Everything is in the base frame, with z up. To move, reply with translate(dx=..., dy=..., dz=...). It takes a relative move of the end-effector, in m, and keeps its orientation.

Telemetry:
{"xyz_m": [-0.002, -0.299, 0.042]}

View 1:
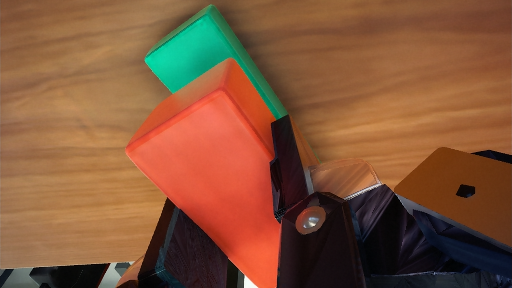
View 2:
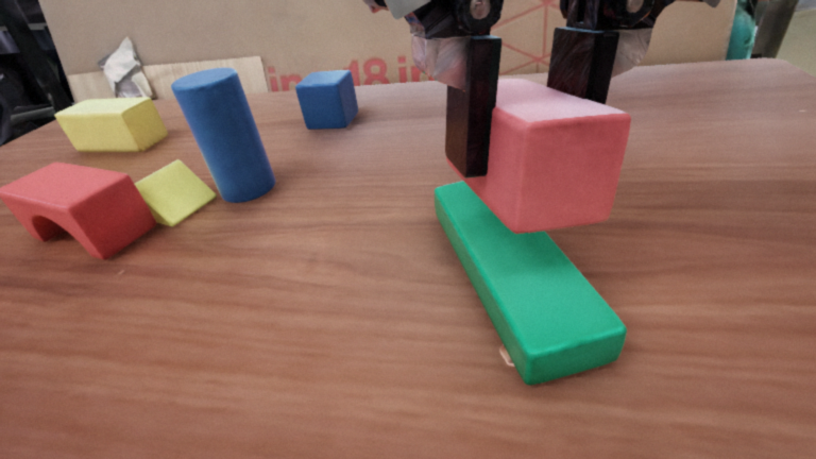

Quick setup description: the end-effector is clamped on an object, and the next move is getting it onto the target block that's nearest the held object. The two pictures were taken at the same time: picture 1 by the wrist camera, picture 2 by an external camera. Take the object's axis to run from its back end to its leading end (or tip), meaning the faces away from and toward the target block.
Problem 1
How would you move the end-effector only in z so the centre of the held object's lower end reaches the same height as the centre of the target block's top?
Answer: translate(dx=0.000, dy=0.000, dz=-0.018)

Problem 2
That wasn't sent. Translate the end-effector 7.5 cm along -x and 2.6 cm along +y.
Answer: translate(dx=-0.075, dy=0.026, dz=0.000)
